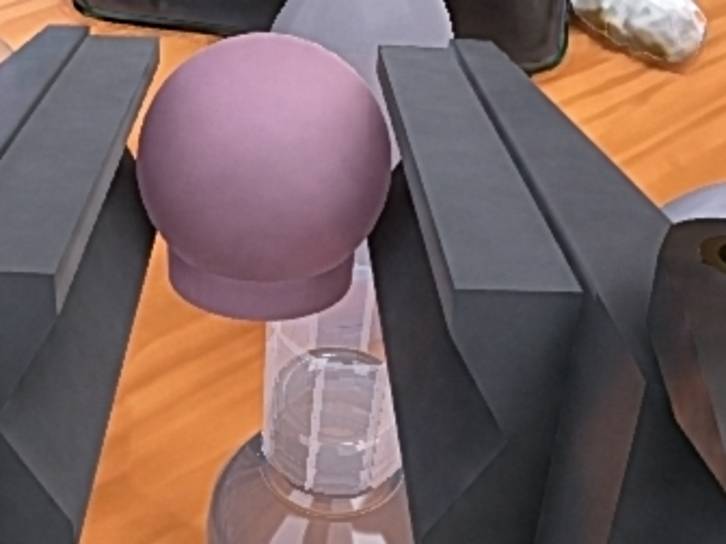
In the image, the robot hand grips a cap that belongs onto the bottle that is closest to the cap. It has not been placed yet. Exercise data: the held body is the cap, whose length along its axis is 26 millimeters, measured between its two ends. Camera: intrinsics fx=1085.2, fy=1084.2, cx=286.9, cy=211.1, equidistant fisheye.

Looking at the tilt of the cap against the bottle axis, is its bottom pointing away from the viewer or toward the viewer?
toward
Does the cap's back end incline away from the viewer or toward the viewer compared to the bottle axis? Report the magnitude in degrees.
13° away
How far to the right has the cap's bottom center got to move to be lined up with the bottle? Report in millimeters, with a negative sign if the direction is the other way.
10
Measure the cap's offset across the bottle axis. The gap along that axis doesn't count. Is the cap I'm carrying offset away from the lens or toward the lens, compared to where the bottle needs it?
It's offset toward the lens.
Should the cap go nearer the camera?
No
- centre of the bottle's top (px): (348, 314)
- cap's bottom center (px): (260, 275)
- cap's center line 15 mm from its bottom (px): (264, 142)
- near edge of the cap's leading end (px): (252, 323)
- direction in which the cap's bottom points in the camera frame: [-0.04, 0.90, 0.43]
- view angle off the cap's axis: 61°
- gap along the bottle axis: 5 mm
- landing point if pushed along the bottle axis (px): (258, 311)
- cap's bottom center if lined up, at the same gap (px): (352, 277)
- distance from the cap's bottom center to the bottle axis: 10 mm
